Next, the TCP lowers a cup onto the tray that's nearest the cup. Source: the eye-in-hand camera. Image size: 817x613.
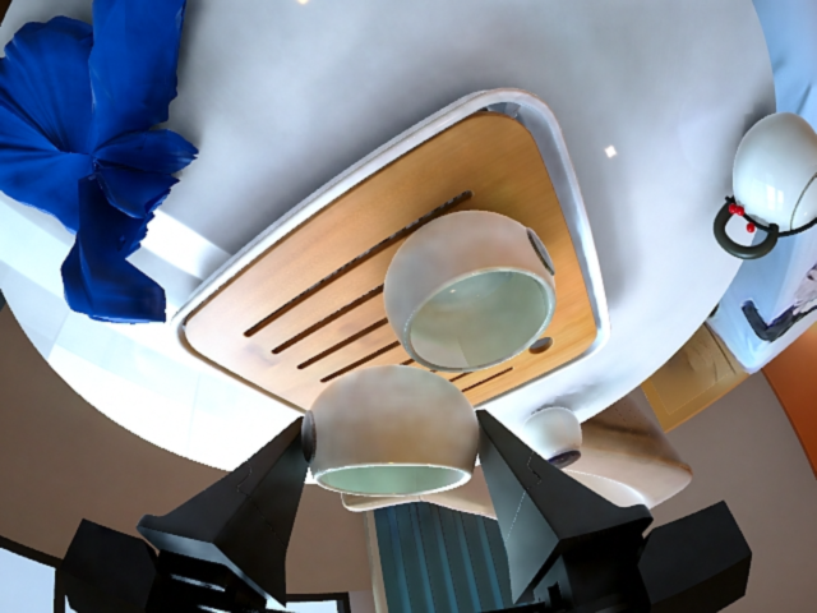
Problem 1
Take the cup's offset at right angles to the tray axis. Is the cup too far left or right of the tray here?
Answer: left
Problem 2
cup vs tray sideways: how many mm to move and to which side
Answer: 16.9 mm, right
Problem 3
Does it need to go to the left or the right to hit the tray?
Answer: right
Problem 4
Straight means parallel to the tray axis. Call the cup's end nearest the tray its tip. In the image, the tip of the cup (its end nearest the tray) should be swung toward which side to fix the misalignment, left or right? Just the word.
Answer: left
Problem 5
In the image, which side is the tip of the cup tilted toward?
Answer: Right
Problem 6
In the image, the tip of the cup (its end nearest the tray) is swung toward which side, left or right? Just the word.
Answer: right
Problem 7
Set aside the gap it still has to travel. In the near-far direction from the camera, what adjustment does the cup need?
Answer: Move it farther from the camera.
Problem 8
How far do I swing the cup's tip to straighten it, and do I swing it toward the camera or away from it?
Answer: 3.0°, away from the camera
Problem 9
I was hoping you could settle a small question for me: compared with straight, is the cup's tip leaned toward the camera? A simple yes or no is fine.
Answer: Yes
